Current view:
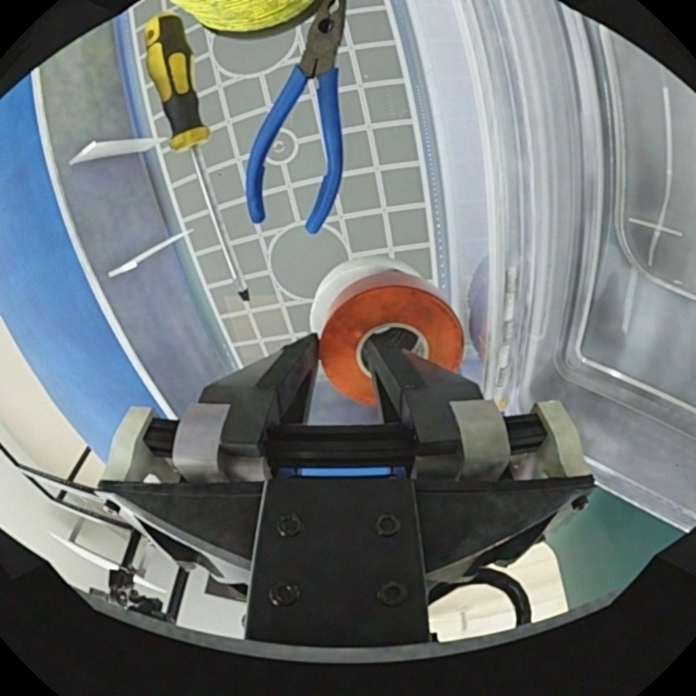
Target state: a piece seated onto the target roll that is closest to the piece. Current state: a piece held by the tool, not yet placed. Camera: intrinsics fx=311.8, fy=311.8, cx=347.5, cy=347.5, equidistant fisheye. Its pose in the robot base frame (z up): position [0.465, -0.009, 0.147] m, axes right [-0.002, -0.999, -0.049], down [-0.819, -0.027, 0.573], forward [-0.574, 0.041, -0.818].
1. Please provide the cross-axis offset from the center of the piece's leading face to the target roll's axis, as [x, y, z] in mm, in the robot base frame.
[-1.1, 8.5, 0.0]

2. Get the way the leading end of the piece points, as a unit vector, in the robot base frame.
[-0.02, 0.01, -1.00]

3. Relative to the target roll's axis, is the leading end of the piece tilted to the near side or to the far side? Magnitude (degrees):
Far side, 1 degree

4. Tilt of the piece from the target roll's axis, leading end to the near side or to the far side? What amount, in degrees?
Far side, 1 degree

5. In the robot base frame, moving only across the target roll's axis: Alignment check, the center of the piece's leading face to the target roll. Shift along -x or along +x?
-x

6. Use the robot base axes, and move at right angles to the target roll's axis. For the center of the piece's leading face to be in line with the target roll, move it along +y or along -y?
+y
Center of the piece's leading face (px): (390, 335)
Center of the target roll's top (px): (374, 325)
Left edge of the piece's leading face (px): (323, 340)
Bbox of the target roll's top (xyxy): [310, 266, 437, 374]
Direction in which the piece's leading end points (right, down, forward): [0.04, -0.56, 0.83]
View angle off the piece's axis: 32 degrees
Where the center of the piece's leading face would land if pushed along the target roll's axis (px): (388, 324)
